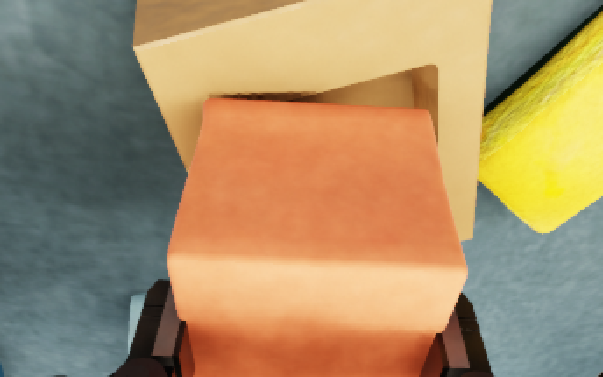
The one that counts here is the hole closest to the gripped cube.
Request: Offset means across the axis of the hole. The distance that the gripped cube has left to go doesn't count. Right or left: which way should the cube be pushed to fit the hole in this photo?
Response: It should be pushed to the right.
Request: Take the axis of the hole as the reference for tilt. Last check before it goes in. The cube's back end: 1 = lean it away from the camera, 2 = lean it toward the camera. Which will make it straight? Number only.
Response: 1
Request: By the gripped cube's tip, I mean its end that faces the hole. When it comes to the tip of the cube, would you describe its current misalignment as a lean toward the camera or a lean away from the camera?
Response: Away
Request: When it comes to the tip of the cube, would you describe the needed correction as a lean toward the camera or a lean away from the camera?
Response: Toward
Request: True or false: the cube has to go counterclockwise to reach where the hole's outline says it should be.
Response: True.
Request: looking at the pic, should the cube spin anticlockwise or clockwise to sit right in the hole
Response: anticlockwise
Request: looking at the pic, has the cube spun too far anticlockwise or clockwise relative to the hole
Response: clockwise
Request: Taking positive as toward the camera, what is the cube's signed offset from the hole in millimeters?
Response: +5.8 mm
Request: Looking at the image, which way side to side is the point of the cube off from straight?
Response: Right
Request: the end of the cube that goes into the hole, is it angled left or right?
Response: right
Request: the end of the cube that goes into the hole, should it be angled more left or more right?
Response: left
